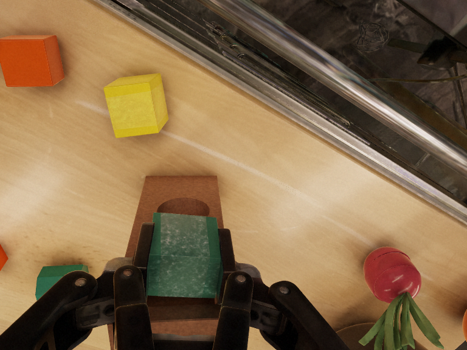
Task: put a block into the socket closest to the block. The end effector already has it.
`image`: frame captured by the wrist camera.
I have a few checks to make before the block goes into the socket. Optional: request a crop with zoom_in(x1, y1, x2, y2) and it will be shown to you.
zoom_in(110, 200, 260, 350)
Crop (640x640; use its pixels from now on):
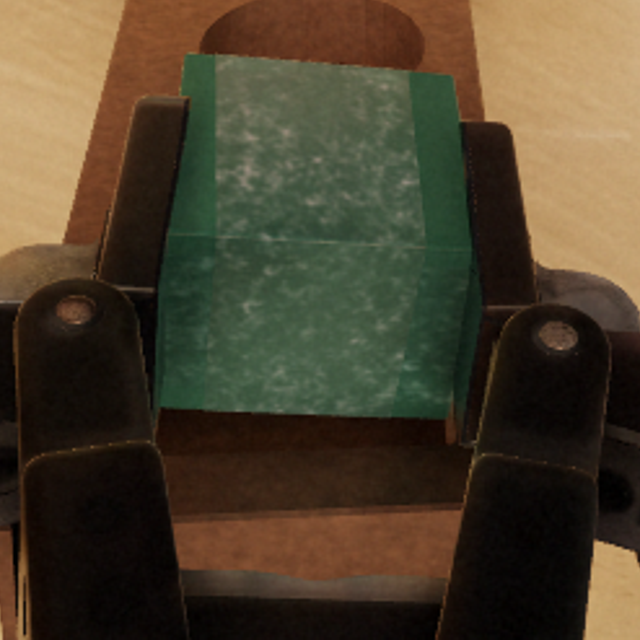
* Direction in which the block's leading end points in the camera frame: [-0.18, 0.90, 0.41]
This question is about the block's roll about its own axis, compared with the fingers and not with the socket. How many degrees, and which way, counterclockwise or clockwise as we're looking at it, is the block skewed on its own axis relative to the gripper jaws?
2 degrees counterclockwise
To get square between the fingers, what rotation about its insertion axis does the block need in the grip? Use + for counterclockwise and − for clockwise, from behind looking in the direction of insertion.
-2°
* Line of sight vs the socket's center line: 48 degrees
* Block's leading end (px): (299, 309)
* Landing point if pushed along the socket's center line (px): (300, 344)
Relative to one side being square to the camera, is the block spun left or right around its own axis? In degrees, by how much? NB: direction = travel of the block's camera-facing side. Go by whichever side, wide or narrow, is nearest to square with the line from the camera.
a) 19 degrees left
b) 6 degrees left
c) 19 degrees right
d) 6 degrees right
d
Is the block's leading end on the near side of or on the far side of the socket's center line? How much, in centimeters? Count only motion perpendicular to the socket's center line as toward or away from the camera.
Near side, 0.2 cm
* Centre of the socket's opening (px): (300, 333)
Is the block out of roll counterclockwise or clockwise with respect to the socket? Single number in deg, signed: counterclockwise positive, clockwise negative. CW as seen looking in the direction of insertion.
2
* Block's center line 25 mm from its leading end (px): (322, 153)
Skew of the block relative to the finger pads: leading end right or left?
Left
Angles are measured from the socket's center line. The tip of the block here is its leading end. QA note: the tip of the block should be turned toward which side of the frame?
Right
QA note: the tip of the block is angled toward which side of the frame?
Left
